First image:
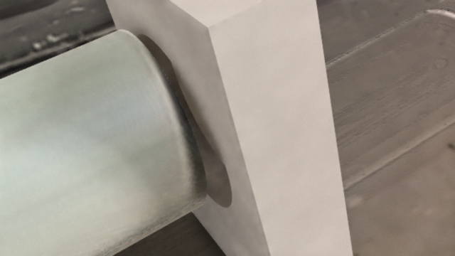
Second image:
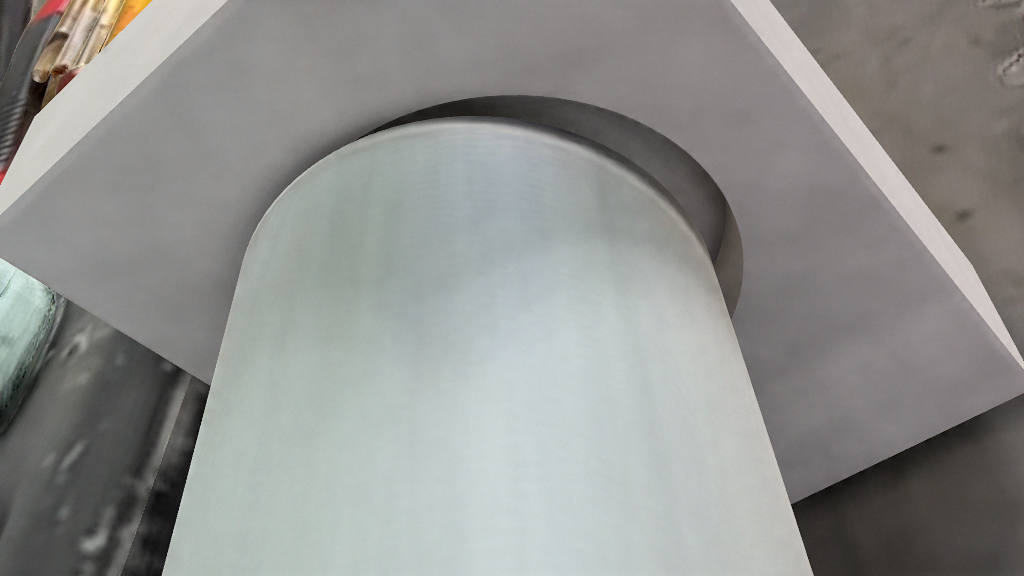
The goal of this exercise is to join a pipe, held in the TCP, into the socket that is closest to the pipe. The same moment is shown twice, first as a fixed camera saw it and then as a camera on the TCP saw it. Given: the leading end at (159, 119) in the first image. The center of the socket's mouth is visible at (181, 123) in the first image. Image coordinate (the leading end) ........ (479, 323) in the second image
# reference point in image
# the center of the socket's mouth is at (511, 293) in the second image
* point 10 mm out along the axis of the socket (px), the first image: (158, 134)
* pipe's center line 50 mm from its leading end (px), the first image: (37, 178)
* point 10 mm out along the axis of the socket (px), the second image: (513, 338)
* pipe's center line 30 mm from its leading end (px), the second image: (483, 465)
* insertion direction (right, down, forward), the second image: [-0.04, -0.68, 0.73]
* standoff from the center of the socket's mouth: 6.9 mm
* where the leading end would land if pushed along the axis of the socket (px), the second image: (478, 293)
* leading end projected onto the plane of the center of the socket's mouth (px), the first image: (174, 111)
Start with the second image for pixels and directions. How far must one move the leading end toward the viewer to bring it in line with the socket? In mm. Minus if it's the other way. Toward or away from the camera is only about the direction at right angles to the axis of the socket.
-0.4
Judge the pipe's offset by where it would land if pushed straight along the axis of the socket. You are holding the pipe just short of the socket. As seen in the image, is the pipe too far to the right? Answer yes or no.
No
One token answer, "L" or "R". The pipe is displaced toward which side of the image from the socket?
L
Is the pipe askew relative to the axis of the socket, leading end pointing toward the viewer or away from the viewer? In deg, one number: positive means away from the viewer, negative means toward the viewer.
5
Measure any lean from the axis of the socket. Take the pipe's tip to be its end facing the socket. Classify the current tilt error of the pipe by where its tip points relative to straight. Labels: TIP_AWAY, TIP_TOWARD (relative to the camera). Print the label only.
TIP_AWAY
